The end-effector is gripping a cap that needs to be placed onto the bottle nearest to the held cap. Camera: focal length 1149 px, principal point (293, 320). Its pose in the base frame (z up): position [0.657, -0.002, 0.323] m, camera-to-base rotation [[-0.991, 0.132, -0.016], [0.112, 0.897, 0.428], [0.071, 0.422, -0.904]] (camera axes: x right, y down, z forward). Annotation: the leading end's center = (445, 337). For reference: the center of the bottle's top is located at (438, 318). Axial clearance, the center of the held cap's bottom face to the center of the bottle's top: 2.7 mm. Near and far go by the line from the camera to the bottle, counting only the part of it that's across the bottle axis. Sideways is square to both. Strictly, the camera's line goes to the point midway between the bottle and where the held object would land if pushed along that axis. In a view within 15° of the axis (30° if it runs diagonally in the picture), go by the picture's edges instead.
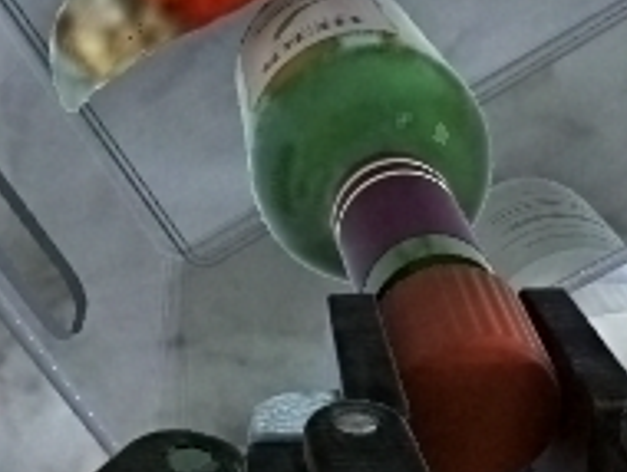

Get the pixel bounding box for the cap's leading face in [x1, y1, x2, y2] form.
[365, 264, 526, 405]
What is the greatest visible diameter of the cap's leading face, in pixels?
164 px
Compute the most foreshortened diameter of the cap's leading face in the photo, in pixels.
139 px
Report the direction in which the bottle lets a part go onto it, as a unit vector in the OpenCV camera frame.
[-0.07, -0.42, 0.90]
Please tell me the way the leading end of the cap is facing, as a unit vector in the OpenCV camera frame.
[-0.06, -0.47, 0.88]
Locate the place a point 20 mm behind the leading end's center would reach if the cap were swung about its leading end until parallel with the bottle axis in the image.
(475, 403)
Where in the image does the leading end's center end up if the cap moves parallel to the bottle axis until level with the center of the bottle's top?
(442, 329)
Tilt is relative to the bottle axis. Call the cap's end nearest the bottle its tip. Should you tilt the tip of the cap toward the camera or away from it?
away
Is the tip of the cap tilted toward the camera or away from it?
toward
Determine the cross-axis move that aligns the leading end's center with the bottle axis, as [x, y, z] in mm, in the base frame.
[0.5, -1.9, 0.0]
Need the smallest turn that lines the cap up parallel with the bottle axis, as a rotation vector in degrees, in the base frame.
[3, -1, 0]
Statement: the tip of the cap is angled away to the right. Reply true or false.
true
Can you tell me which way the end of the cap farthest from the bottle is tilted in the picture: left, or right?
Left
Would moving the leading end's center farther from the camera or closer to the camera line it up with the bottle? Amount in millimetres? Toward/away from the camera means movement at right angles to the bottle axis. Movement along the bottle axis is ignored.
closer, 2.0 mm
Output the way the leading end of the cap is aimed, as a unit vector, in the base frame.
[-0.02, -0.06, -1.00]
